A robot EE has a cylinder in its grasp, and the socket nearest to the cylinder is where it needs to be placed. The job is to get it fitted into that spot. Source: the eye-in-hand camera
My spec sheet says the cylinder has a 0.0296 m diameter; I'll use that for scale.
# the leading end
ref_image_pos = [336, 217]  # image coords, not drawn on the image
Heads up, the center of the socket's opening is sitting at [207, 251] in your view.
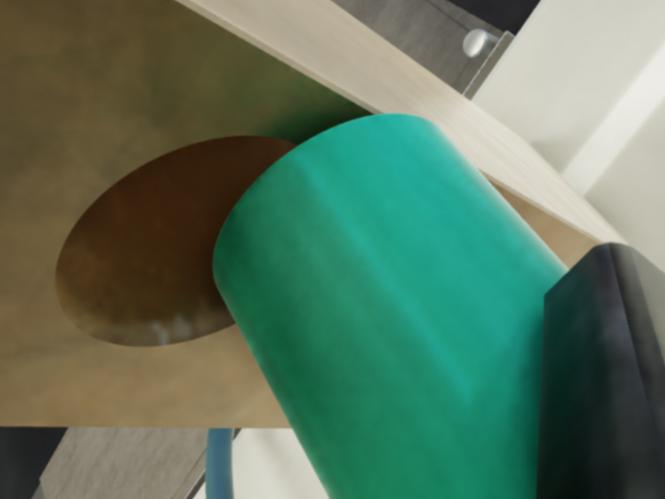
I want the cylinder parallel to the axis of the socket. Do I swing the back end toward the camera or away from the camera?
toward
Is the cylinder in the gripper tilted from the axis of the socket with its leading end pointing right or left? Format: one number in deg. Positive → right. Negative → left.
-1
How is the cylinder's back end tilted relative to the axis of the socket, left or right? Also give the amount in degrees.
1 degree right
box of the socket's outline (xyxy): [55, 136, 335, 346]
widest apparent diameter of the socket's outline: 299 px
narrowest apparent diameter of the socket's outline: 183 px
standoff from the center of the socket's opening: 2.9 mm
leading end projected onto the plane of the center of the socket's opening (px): [324, 200]
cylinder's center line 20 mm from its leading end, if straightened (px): [435, 362]
